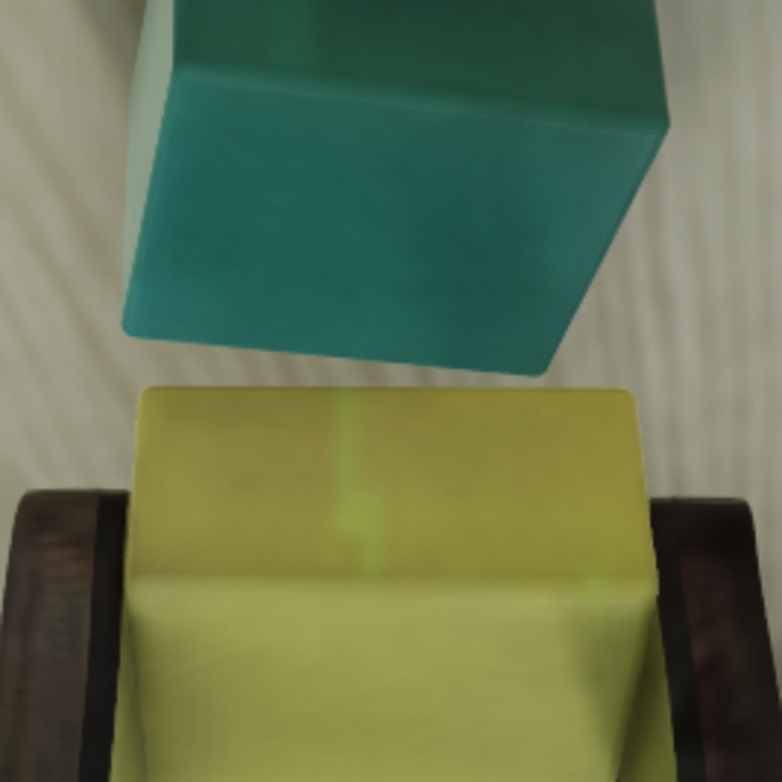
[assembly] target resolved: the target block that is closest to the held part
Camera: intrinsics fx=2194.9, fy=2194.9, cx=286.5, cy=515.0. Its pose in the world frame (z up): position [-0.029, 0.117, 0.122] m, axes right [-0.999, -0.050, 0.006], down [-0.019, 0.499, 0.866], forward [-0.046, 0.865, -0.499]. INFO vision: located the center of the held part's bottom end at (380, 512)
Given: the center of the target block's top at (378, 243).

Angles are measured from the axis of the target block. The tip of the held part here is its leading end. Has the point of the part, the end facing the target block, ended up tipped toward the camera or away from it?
Away from it
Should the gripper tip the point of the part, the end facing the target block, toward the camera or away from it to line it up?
Toward the camera
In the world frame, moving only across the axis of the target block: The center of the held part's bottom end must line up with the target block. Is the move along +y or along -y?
-y
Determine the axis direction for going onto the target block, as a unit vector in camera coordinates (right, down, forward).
[-0.01, -0.87, 0.50]
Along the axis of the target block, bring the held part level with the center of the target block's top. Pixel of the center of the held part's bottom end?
(372, 275)
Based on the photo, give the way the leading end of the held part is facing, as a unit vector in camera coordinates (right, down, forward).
[0.01, -0.79, 0.62]
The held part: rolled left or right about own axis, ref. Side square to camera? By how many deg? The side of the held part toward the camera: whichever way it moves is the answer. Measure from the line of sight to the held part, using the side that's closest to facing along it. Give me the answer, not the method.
3° right
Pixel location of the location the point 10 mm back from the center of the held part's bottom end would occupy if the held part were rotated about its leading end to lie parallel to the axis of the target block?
(384, 640)
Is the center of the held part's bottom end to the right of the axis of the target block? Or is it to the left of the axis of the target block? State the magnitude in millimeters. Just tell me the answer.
0.5 mm left
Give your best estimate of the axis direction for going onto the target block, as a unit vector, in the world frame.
[0.00, 0.00, -1.00]
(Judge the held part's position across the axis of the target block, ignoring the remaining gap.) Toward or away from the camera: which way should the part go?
Toward the camera
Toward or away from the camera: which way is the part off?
Away from the camera
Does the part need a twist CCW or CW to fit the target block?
It needs a 10° twist CW.
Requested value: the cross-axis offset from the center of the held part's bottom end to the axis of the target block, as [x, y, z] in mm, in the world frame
[-0.1, -4.0, 0.0]
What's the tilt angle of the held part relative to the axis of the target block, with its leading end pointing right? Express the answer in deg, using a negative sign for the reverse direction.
0
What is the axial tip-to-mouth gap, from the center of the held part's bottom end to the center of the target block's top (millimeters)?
20.3
